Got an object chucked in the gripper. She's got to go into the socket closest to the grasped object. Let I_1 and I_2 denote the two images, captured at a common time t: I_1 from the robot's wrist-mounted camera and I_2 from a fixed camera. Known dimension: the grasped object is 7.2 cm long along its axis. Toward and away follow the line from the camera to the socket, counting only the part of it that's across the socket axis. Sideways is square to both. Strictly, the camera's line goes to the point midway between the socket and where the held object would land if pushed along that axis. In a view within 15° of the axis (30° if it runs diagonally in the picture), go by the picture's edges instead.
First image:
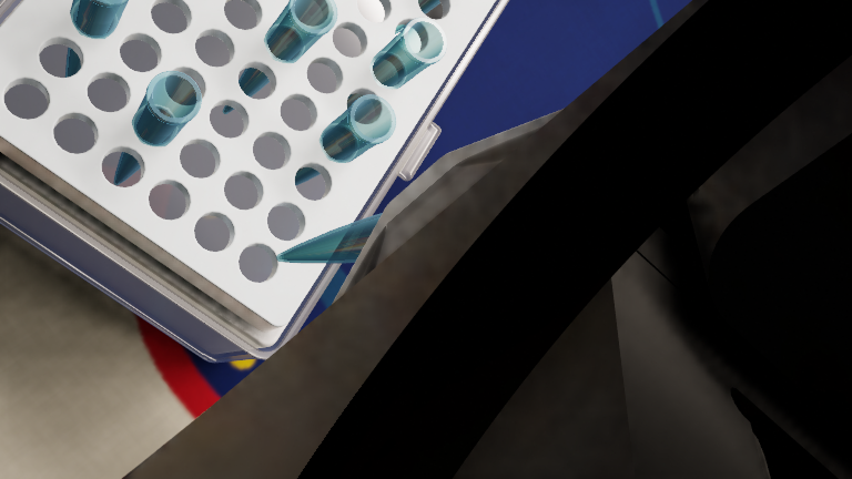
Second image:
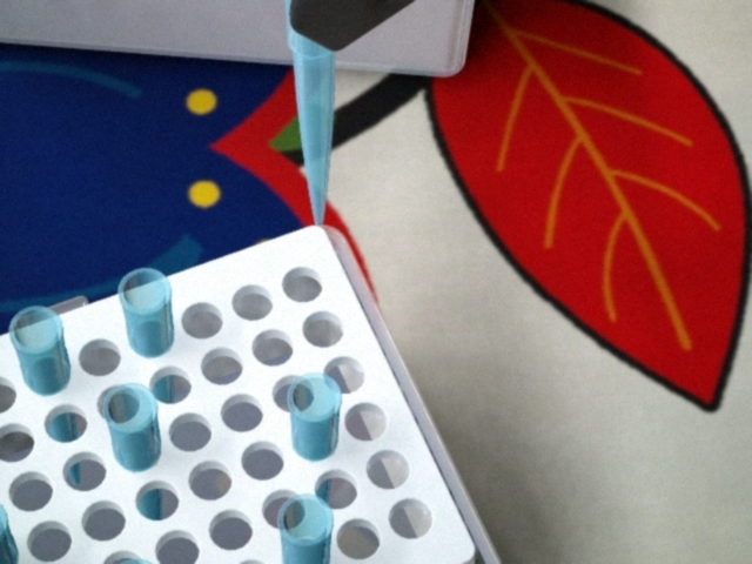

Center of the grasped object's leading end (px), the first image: (280, 257)
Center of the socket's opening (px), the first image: (258, 262)
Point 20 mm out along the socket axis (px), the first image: (287, 247)
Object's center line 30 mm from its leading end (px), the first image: (350, 243)
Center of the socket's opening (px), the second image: (302, 284)
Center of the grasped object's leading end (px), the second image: (319, 223)
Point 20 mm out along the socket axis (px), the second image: (302, 233)
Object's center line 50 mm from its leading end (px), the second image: (314, 47)
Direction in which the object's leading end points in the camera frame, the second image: [-0.01, 0.56, 0.83]
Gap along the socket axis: 22.5 mm
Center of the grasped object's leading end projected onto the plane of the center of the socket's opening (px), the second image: (318, 280)
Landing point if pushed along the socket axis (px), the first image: (247, 274)

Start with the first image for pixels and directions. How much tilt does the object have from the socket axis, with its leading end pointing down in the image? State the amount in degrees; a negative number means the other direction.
-5.6

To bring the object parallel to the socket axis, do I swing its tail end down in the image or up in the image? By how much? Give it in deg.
Up, 5.6°

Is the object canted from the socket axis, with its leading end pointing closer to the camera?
Yes

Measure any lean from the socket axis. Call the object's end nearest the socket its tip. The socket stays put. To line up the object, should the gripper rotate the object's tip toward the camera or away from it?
Rotate the tip 1.6° away from the camera.

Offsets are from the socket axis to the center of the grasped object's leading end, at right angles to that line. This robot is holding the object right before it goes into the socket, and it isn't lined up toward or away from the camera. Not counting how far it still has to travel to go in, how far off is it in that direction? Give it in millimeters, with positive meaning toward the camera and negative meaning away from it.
+3.0 mm

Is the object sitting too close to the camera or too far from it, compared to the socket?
Too close

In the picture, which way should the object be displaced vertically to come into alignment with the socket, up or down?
Up

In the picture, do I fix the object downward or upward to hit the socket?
Fix it upward in the picture.

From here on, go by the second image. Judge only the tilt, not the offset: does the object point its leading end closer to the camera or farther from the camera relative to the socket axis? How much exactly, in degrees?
Closer, 5.7°

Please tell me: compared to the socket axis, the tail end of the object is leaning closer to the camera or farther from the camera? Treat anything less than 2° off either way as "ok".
Farther
